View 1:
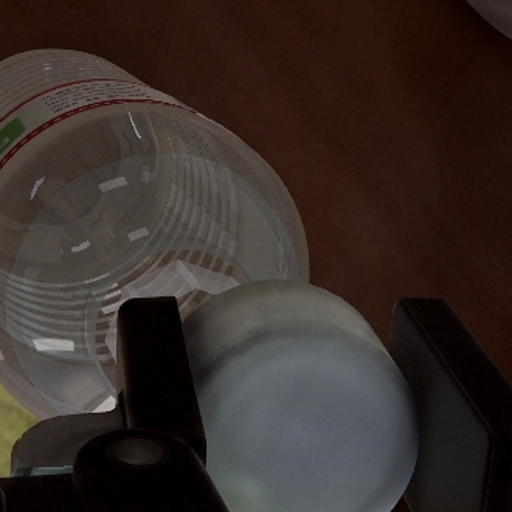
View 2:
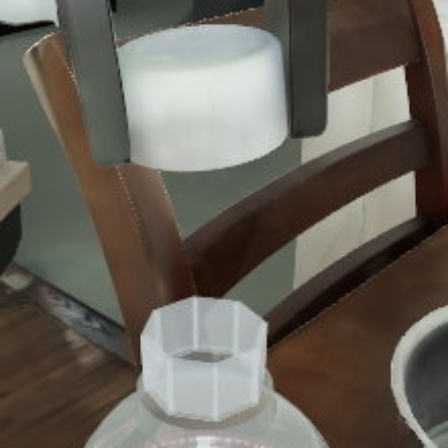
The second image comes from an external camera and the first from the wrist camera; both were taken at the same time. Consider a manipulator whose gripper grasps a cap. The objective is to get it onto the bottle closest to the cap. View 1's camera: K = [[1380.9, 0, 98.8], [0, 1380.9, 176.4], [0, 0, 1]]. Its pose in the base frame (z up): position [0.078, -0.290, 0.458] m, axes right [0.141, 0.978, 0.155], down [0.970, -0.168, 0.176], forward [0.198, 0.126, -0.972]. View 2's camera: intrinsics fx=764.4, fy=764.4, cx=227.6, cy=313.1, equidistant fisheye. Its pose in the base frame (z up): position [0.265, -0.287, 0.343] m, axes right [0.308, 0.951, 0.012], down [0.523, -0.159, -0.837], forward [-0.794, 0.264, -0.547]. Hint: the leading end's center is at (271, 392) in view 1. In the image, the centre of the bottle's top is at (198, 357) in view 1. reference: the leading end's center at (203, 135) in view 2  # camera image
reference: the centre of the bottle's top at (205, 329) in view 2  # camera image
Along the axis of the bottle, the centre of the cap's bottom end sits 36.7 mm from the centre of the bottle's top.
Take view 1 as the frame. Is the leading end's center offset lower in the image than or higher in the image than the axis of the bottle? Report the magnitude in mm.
higher, 7.0 mm
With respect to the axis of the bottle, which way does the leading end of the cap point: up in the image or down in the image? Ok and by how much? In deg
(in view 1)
up, 2.2°
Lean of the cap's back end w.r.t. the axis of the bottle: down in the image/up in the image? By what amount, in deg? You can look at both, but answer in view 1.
down, 2.2°
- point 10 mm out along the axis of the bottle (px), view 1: (214, 378)
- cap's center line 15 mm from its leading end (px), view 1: (293, 440)
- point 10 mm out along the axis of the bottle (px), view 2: (205, 284)
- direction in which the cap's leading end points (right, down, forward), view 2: [0.08, 0.80, 0.59]
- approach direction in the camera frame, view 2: [-0.01, 0.84, 0.55]
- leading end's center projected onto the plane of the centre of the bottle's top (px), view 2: (204, 309)
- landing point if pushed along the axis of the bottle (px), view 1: (204, 313)
